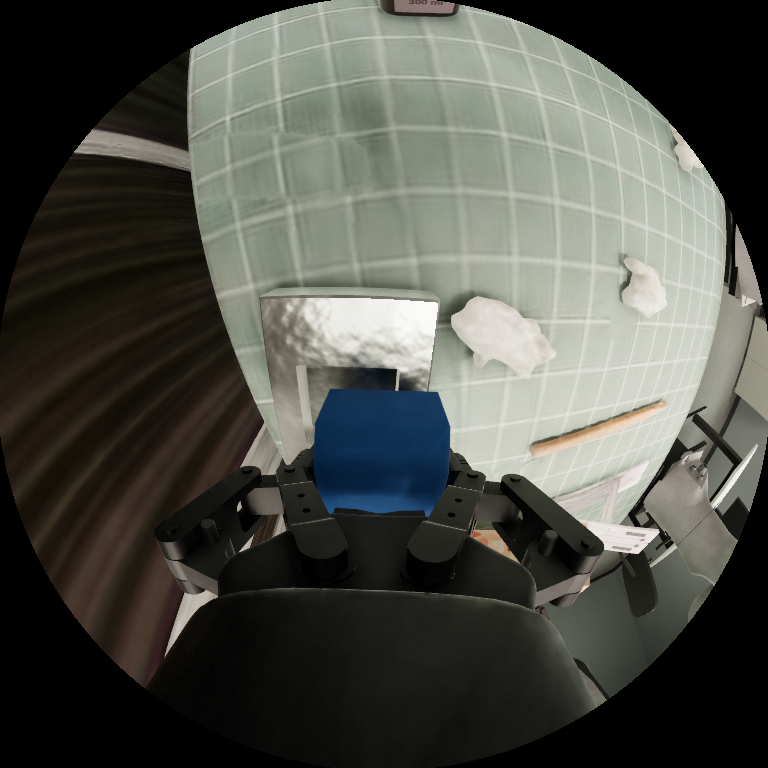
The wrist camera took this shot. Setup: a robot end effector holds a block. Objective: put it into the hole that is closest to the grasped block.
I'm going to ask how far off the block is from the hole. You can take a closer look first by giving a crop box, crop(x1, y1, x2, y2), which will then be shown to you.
crop(260, 360, 530, 630)
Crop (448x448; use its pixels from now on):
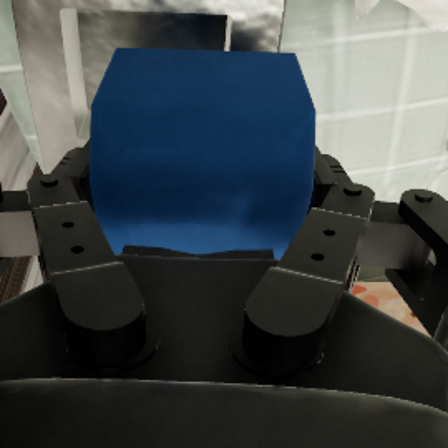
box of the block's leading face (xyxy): [114, 47, 296, 186]

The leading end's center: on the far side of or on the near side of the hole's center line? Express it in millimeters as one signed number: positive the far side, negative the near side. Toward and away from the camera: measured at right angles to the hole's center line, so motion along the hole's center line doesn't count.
2.6

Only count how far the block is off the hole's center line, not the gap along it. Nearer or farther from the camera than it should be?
farther
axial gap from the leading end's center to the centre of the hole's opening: 19.4 mm
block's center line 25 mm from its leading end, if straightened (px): (203, 172)
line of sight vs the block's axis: 36.0 degrees
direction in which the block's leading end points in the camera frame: [0.02, -0.42, 0.91]
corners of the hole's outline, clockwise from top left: (59, 8), (232, 15), (220, 146), (77, 139)

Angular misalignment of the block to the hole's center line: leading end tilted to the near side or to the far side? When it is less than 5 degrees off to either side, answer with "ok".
ok

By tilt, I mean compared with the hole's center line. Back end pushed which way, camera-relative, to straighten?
Away from the camera.
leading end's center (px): (203, 125)

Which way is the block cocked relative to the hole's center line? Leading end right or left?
right
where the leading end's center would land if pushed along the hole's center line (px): (203, 95)

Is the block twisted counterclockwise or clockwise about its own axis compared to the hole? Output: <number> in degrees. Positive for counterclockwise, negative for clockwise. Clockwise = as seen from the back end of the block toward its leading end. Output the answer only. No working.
1.5
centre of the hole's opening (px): (145, 84)
